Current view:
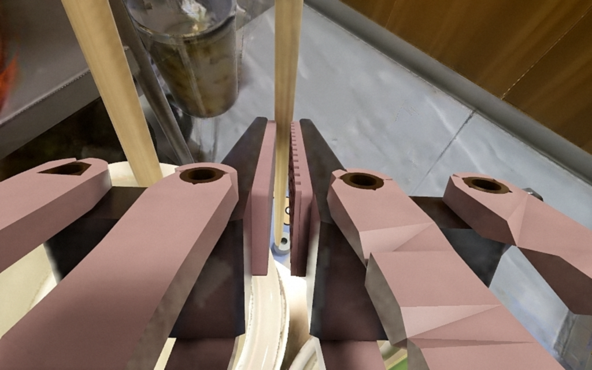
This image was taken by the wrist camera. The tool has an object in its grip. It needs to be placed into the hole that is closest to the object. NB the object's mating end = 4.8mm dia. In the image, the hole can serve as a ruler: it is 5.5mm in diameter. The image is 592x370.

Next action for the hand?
Swing the object's tail end 2 degrees toward the bottom of the picture, pivoting on its leading end. Shift the object 4.6 mm to the right and 4.1 mm toward the top of the picture. Then push it straight in.
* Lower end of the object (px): [277, 244]
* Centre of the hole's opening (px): [283, 241]
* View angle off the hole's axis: 15 degrees
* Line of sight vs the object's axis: 17 degrees
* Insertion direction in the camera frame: [-0.07, 0.43, 0.90]
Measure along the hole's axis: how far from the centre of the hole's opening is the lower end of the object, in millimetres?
Hard to tell at this size: about 0 to 25 mm. A closer look would settle it.
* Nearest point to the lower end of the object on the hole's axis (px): [284, 238]
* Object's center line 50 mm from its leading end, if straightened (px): [279, 222]
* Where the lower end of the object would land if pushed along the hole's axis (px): [277, 246]
